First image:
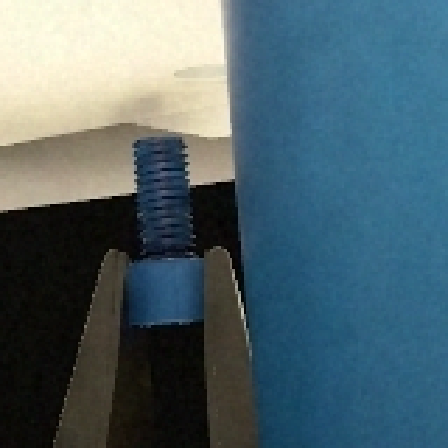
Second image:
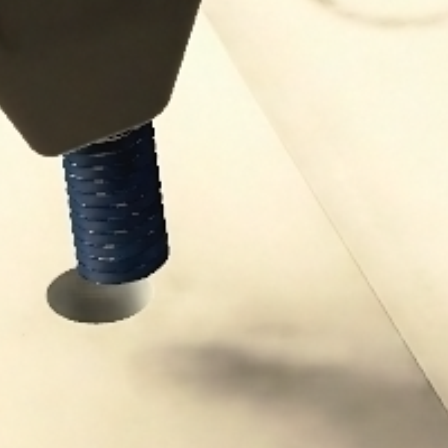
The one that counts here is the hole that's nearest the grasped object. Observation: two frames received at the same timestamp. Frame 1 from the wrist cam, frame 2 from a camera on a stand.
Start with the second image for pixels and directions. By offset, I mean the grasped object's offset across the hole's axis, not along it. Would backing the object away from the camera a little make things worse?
No
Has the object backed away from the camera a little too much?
No
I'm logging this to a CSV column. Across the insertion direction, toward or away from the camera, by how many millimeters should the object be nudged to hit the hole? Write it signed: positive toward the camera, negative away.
-8.4
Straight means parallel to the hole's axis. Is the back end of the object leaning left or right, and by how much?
Left, 3°
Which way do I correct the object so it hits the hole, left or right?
left
